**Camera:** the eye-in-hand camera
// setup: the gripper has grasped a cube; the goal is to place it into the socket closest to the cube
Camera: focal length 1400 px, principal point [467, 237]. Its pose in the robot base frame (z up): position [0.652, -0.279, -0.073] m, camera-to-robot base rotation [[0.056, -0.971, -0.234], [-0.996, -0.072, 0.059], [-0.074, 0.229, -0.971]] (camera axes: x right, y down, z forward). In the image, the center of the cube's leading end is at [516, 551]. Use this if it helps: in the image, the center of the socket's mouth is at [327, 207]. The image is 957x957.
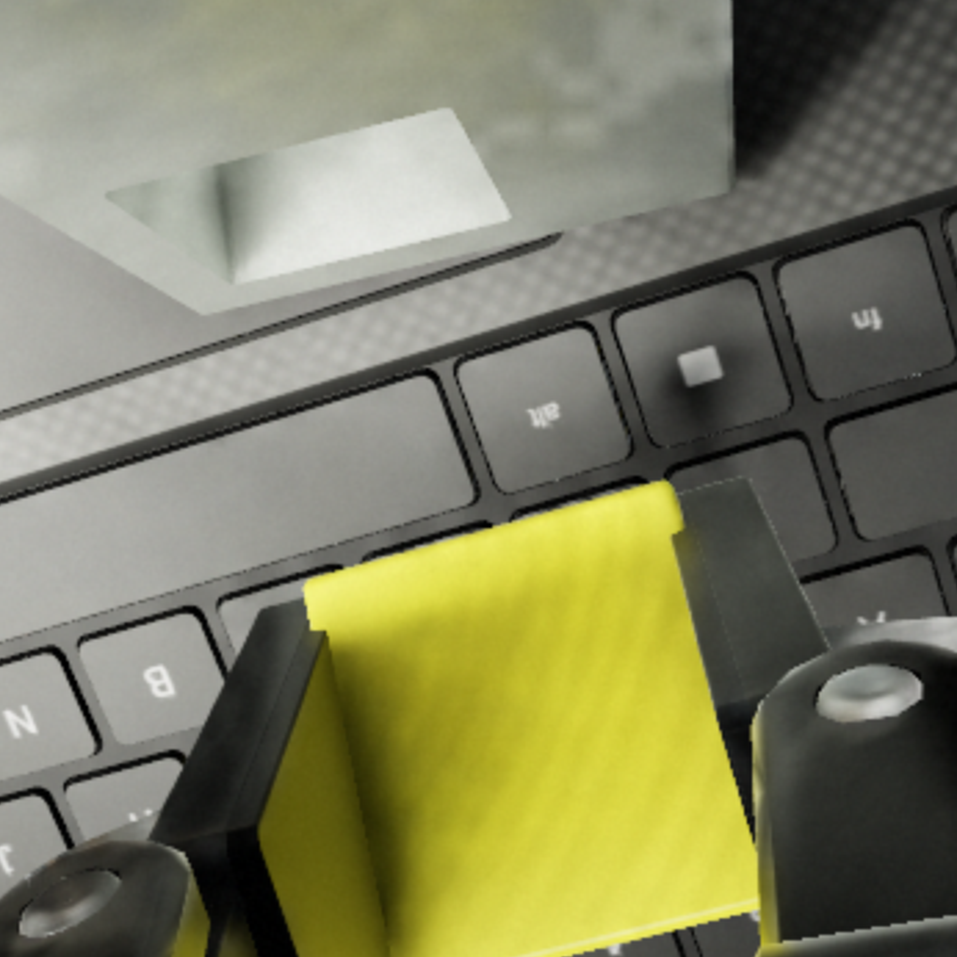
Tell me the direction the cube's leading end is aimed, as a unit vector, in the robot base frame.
[0.78, 0.32, -0.54]

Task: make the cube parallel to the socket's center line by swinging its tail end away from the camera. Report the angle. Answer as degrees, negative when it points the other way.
4

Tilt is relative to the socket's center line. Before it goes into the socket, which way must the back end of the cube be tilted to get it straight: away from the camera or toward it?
The back end must be tilted 4° away from the camera.

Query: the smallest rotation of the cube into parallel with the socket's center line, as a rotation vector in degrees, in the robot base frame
[-1, -3, -3]

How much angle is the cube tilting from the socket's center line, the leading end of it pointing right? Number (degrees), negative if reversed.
-3

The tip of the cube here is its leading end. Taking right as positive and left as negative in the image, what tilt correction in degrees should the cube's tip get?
3°

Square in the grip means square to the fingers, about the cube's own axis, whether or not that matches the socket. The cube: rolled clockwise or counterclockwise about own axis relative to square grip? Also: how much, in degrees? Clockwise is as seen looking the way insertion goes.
counterclockwise, 1°

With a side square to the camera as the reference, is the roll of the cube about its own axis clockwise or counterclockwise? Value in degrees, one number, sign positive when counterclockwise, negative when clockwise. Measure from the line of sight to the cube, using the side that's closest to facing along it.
8

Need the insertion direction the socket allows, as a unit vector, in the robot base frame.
[0.83, 0.27, -0.50]

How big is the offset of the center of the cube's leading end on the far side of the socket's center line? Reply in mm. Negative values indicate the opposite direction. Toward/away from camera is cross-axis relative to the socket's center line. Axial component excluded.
-0.2

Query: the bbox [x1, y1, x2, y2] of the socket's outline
[98, 106, 512, 285]

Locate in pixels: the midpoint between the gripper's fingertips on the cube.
[535, 655]

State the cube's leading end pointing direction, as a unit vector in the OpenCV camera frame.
[-0.23, -0.90, 0.36]

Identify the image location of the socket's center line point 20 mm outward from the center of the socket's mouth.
[361, 420]

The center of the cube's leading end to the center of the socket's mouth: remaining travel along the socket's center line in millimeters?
33.5 mm

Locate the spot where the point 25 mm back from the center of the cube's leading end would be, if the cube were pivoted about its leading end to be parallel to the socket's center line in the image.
[576, 867]

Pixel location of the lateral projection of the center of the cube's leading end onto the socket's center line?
[386, 576]

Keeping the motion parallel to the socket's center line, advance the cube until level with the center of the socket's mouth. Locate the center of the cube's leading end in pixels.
[446, 186]
